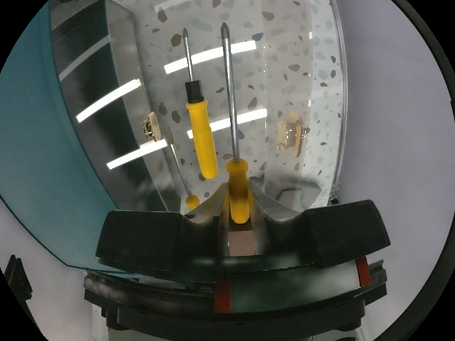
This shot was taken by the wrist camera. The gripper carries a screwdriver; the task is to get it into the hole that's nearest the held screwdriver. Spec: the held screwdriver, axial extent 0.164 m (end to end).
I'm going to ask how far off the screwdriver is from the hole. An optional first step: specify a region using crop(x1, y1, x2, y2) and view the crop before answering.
crop(180, 170, 280, 270)
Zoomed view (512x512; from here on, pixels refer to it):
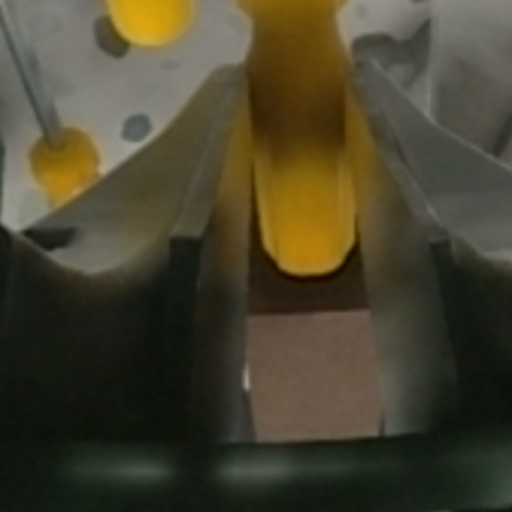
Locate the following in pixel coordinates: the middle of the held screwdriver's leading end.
(309, 243)
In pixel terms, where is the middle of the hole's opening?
(310, 247)
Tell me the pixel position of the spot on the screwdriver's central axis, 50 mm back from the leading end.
(296, 53)
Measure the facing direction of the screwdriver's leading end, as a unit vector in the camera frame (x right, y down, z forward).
[0.09, 0.80, 0.60]
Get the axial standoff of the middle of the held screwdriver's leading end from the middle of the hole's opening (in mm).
4.9 mm
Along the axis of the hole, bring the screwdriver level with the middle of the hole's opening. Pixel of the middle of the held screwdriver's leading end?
(309, 258)
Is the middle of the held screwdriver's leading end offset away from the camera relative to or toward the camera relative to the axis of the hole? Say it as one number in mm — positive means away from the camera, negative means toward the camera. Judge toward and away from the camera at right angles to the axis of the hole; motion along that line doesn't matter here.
-2.8
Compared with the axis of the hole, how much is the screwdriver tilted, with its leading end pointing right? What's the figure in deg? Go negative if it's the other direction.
1.2
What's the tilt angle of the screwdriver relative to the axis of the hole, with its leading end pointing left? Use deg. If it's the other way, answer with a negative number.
-1.2
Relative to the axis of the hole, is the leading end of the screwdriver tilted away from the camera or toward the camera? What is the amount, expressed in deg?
away, 0.4 deg
